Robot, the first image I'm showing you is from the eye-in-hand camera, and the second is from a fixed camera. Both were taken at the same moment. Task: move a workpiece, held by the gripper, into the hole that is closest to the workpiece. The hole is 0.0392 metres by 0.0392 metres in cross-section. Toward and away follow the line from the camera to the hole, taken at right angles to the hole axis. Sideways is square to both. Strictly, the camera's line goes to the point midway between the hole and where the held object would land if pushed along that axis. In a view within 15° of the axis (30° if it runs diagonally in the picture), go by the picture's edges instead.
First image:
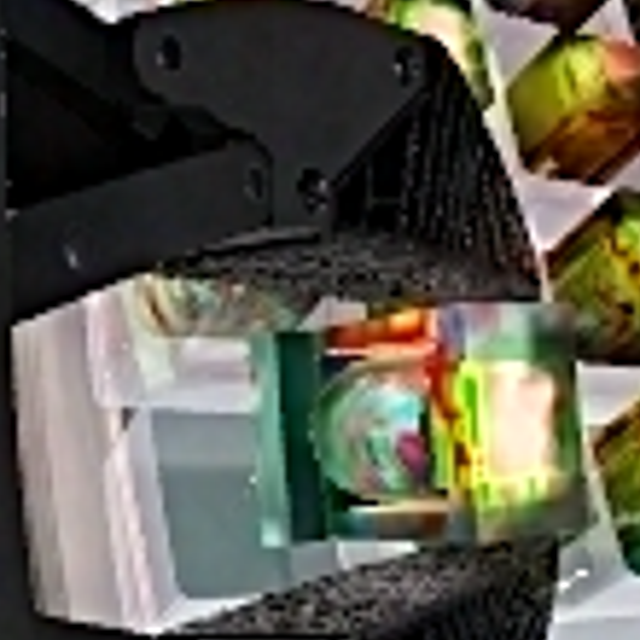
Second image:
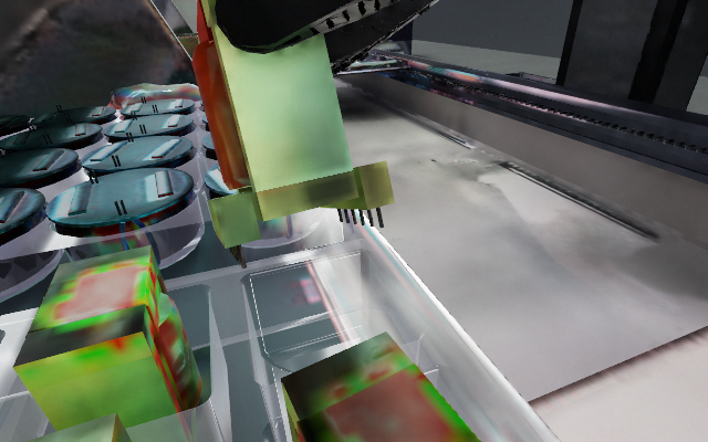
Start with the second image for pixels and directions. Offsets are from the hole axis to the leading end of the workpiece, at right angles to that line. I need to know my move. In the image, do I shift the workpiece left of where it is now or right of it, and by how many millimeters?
Right of it, 3.8 mm
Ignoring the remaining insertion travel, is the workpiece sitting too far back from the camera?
No.
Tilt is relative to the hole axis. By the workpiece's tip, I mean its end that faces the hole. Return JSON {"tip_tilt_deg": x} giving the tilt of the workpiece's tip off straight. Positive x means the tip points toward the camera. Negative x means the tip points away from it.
{"tip_tilt_deg": 23}
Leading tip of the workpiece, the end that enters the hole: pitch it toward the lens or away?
Away
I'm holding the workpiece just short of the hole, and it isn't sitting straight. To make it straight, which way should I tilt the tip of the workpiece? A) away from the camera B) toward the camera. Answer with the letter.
A
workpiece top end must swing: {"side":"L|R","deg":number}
{"side":"R","deg":7}
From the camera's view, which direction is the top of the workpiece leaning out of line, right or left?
Left
